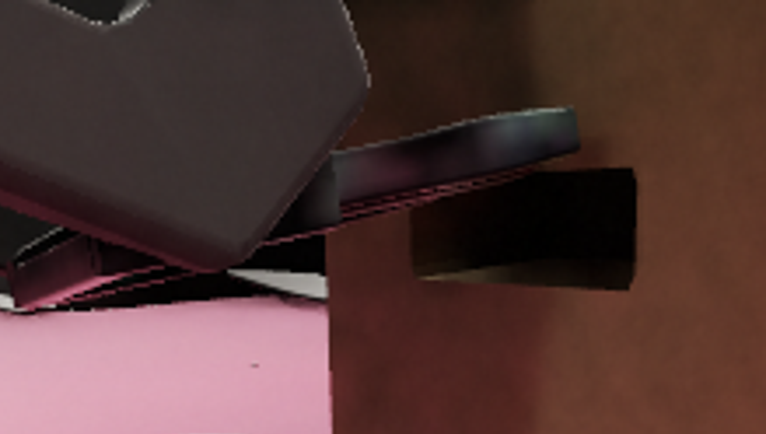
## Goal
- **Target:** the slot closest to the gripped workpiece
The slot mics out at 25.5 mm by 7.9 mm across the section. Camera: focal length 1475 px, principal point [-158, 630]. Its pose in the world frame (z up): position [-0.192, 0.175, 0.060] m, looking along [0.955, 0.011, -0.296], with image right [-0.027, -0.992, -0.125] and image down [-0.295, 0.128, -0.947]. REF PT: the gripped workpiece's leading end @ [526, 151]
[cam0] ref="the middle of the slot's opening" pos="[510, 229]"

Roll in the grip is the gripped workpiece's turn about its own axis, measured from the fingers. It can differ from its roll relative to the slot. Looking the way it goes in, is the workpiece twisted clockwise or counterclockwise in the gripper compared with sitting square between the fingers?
It's twisted counterclockwise in the gripper.
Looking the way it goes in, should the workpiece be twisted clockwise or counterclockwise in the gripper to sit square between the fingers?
It should be twisted clockwise in the gripper.
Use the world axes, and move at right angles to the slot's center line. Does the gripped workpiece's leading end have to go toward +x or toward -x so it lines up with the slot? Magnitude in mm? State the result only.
+x, 2.0 mm
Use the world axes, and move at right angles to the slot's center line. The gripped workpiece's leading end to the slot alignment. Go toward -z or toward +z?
-z
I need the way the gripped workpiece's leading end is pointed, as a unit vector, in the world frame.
[0.15, -0.99, 0.06]
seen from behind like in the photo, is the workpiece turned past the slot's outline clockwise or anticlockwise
anticlockwise
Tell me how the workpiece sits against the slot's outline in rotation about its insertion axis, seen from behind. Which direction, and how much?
Counterclockwise, 9 degrees
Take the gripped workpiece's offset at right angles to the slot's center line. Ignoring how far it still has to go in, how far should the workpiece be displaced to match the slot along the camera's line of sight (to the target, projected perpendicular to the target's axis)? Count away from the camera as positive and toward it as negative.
+2.4 mm
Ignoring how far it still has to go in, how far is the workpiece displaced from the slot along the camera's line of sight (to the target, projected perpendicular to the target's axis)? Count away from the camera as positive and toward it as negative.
-2.4 mm
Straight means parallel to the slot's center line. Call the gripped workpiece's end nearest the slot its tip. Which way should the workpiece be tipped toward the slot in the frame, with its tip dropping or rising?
dropping
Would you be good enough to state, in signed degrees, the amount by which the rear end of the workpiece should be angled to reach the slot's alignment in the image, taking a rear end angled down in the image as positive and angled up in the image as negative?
-3°
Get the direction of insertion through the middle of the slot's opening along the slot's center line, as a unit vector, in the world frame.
[0.19, -0.98, 0.00]
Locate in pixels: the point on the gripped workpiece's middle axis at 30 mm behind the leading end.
[125, 236]
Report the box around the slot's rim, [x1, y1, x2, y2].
[409, 166, 637, 291]
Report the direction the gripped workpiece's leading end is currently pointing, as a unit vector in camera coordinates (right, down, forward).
[0.97, -0.23, 0.12]
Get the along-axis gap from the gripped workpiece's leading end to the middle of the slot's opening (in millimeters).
0.2 mm
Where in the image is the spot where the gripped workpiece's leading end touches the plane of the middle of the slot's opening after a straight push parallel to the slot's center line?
[529, 150]
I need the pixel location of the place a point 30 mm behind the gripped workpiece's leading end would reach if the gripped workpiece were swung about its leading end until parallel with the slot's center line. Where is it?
[127, 207]
